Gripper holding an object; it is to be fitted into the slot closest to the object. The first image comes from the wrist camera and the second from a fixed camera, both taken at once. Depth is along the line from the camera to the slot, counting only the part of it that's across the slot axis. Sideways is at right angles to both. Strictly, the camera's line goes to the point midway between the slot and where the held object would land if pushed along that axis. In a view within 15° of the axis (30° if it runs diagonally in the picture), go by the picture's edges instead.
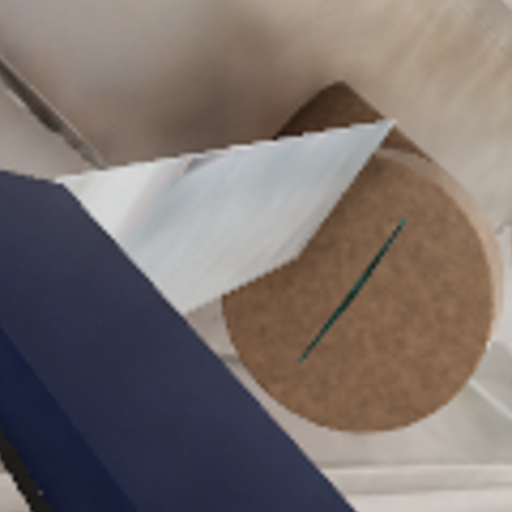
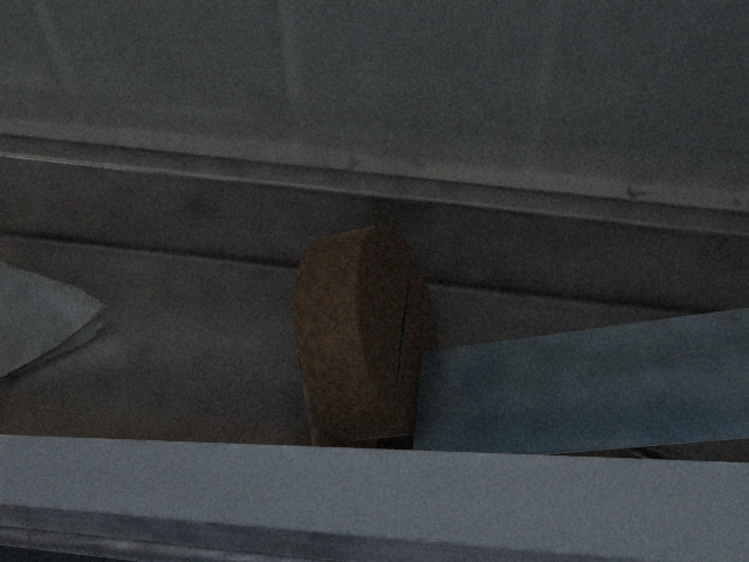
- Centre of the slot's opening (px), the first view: (352, 294)
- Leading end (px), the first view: (345, 189)
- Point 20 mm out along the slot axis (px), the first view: (334, 308)
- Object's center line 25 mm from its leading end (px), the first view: (320, 198)
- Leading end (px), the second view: (417, 405)
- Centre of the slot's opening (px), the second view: (402, 327)
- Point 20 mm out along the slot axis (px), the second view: (452, 319)
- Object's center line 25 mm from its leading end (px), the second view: (480, 398)
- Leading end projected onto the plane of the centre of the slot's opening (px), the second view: (416, 405)
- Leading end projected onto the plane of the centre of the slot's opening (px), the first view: (345, 189)
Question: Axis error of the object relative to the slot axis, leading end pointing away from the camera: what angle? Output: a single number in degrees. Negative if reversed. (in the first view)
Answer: 0
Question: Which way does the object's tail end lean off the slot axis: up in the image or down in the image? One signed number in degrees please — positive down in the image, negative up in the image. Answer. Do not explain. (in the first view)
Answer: -1
